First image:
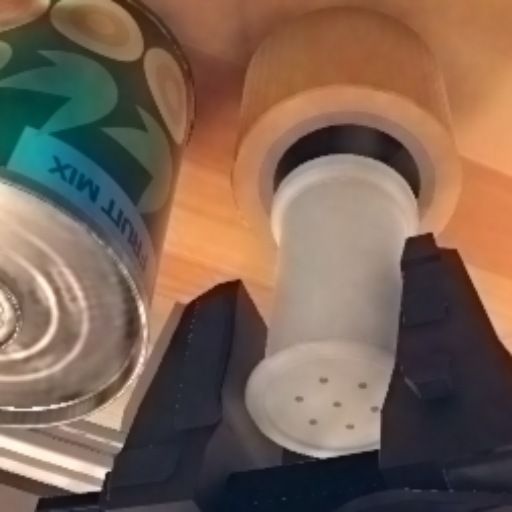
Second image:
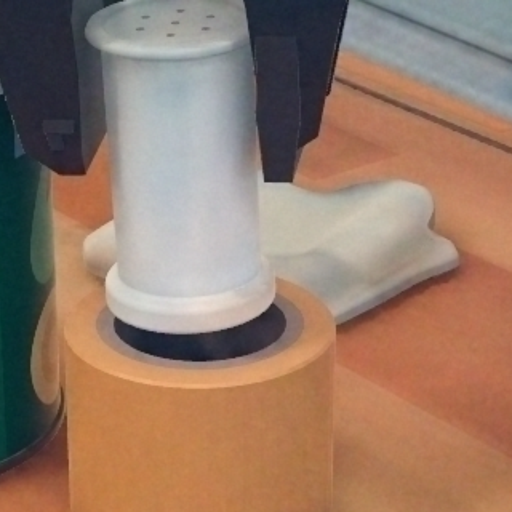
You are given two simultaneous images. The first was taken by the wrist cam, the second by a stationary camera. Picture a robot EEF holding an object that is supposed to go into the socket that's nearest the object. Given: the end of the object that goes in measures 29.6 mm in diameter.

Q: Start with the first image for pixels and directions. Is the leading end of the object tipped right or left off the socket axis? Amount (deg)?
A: Right, 2 degrees
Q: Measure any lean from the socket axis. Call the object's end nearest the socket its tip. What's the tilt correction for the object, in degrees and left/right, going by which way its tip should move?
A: 2° left
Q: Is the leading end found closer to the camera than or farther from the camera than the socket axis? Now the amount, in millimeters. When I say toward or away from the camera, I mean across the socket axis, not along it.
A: Farther, 2 mm
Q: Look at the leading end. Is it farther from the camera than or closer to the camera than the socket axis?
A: Farther
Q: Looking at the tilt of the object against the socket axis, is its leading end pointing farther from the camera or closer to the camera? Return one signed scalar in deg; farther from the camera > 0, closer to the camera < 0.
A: -1
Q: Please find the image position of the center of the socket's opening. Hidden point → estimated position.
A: (346, 186)
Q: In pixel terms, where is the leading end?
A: (344, 211)
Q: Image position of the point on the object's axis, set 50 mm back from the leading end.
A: (337, 402)
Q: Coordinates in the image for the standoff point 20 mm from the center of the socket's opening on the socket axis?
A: (348, 248)
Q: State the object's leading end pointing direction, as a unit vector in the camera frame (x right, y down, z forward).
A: [0.02, -0.62, 0.79]
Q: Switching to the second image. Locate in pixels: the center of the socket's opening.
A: (200, 322)
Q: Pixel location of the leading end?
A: (191, 298)
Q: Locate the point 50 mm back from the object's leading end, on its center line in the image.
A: (175, 25)
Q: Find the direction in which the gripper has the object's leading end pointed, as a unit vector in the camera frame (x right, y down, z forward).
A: [0.04, 0.90, 0.43]
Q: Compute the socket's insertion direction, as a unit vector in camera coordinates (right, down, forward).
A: [-0.01, 0.90, 0.44]
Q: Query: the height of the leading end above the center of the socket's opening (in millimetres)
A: 5 mm
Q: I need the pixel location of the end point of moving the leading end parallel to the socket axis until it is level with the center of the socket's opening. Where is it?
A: (191, 326)
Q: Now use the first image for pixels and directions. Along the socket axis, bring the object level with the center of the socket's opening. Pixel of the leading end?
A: (344, 195)
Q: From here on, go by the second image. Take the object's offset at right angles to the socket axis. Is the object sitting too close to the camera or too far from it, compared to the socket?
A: Too close
